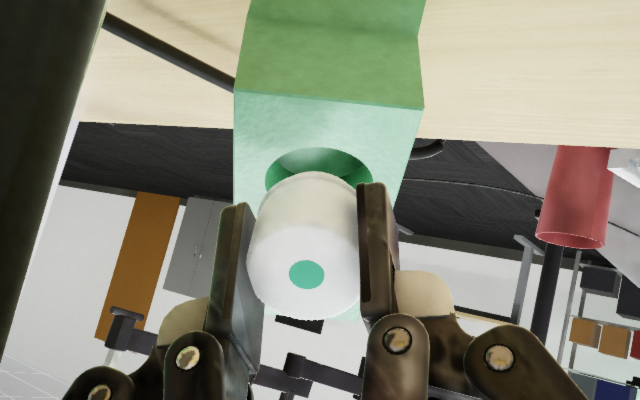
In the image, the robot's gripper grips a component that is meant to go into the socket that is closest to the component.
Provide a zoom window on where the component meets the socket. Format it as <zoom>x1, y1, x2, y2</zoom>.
<zoom>160, 0, 530, 370</zoom>
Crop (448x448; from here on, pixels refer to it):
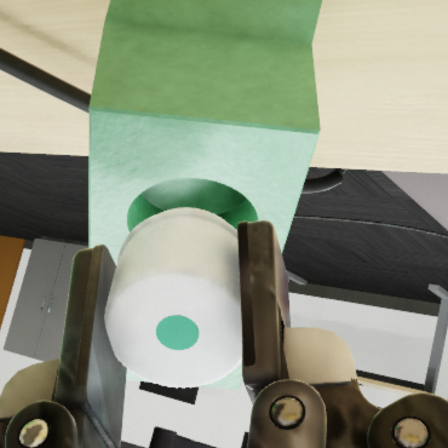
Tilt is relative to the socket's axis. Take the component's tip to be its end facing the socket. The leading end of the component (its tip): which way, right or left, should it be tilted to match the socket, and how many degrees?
Left, 2.7°
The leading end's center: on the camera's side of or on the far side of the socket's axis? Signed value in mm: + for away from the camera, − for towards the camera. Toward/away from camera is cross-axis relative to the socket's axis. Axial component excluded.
-11.7
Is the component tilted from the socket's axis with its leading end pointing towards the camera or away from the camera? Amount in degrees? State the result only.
19.9° away
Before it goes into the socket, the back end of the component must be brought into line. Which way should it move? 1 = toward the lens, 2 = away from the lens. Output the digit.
2
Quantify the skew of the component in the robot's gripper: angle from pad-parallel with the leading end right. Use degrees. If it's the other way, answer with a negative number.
-0.6
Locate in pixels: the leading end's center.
[188, 256]
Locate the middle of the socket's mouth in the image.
[192, 224]
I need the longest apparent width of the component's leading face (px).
112
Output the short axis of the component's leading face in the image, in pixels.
94
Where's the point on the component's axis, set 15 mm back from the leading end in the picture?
[183, 293]
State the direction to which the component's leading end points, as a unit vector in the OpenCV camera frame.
[0.07, -0.51, 0.86]
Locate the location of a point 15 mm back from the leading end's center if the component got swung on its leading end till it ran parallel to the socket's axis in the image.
[185, 310]
